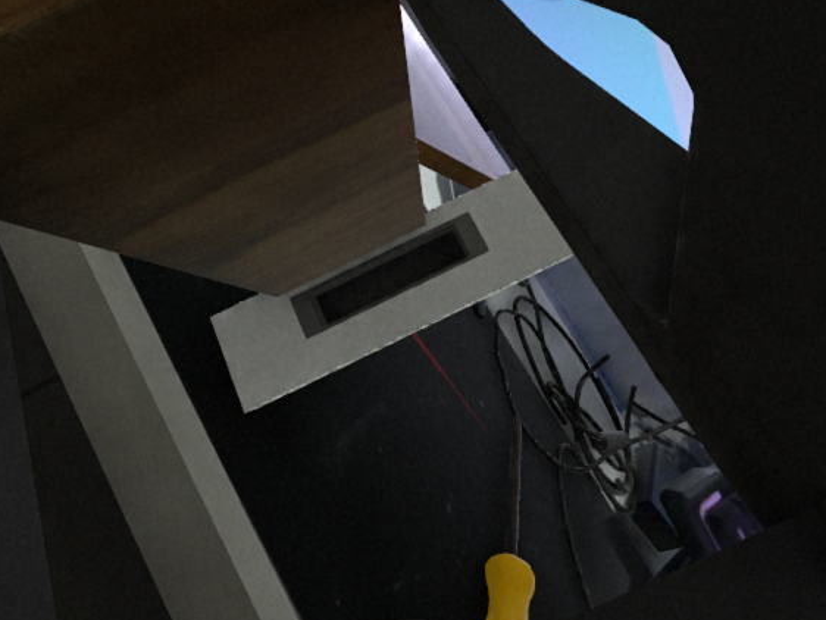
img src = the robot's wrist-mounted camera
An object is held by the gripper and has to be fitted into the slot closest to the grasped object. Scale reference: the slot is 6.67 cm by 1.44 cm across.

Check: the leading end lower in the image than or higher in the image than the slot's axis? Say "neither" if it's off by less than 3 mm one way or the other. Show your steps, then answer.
Leading end at [344, 246], slot at [388, 274]
Gap along the axis ≈ 13.5 mm
Pushed straight in, it lands at [349, 250]
Its miss has a component of 24.9 px up in the image
Scale that way ≈ 2.49 px/mm
Offset = 24.9 / 2.49 = 10.0 mm
Answer: Higher
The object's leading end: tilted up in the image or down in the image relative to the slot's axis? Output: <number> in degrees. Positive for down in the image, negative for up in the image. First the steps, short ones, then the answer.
Leading end at [344, 246]
50 mm back along its center line: [323, 224]
If it were straight, that would be at [323, 226]
The difference has a component of 1.6 px up in the image
At about 3.1 px/mm, that's 1.6 / 3.1 = 0.5 mm
Its back end leans asin(0.5 / 50) = 1° that way, so its leading end points down in the image
Answer: 1
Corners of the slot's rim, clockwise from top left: [307, 293], [453, 222], [471, 255], [321, 327]
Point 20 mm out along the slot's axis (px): [384, 270]
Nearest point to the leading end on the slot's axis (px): [385, 271]
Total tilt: 1°
